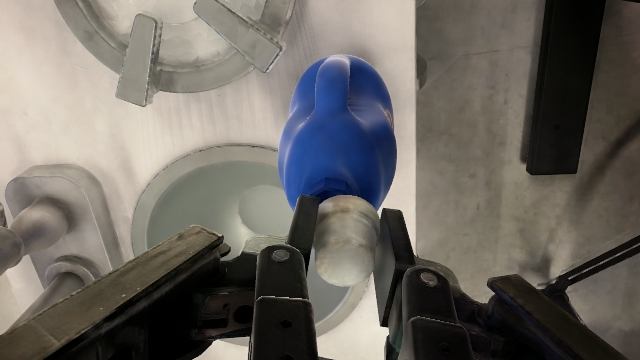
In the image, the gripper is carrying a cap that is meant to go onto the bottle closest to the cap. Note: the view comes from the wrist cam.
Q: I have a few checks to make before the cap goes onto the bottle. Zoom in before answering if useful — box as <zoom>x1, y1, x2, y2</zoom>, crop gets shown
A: <zoom>310, 150, 460, 300</zoom>
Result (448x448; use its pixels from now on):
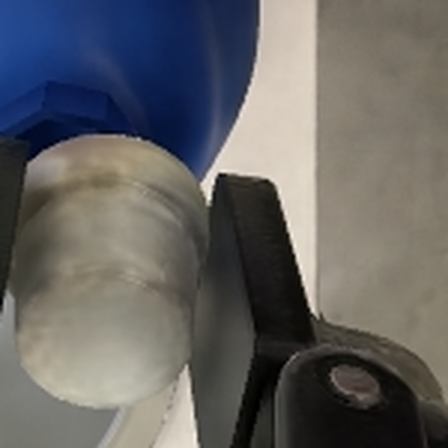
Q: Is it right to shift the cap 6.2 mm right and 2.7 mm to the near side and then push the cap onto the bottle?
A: Not yet. That move goes the wrong way. Move the cap 6.2 mm left and 2.7 mm to the near side. Then guide it straight on.
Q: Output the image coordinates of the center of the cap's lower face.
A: x=106, y=220
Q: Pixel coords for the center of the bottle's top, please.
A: x=59, y=181
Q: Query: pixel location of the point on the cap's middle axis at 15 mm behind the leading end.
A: x=103, y=294
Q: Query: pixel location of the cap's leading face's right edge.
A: x=208, y=230
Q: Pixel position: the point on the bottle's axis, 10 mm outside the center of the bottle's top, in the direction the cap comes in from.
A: x=53, y=223
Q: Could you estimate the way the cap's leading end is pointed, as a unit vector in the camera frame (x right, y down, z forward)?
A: [0.07, -0.47, 0.88]
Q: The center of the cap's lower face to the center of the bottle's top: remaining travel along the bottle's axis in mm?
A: 3.5 mm
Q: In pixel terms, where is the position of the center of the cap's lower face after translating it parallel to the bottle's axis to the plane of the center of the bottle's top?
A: x=107, y=205
